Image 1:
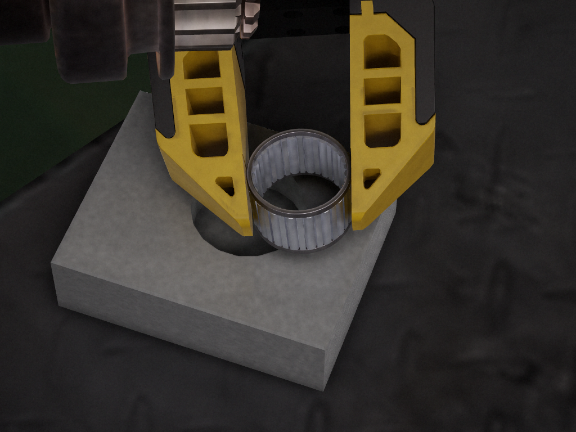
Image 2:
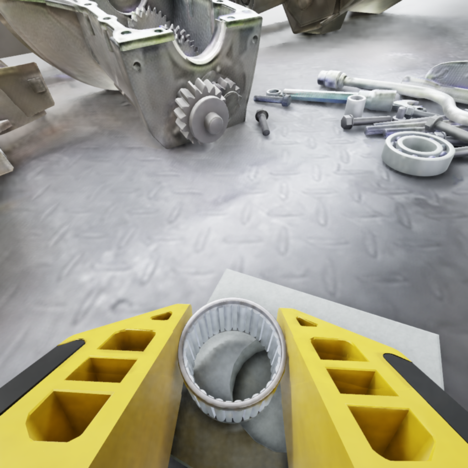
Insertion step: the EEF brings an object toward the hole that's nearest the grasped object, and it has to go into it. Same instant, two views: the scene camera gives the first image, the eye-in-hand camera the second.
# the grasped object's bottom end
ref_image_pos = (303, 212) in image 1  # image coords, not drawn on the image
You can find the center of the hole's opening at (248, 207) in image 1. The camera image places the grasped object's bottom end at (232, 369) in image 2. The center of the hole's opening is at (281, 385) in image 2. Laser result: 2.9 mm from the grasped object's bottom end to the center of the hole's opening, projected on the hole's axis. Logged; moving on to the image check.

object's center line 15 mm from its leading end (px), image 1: (300, 184)
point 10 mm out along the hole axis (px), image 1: (248, 189)
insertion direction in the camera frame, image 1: [-0.01, 0.56, 0.83]
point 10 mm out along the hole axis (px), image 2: (283, 376)
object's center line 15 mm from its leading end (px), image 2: (232, 354)
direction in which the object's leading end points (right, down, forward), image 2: [0.00, 0.70, 0.72]
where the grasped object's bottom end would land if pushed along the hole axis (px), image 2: (233, 372)
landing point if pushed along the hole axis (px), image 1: (303, 217)

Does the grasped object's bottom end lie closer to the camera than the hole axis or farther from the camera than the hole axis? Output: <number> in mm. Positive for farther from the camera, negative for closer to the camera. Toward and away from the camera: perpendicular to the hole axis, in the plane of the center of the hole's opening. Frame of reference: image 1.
-3.7

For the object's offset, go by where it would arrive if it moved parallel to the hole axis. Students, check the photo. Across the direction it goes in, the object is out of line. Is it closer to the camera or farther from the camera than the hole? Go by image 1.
Closer

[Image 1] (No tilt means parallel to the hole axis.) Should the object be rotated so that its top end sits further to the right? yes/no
yes

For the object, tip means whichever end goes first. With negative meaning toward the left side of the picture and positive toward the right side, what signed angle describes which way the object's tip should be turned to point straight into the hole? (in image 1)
-4.0°

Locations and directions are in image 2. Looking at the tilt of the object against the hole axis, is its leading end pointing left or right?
left

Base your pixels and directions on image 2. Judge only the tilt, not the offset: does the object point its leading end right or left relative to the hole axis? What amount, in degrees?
4.0° left
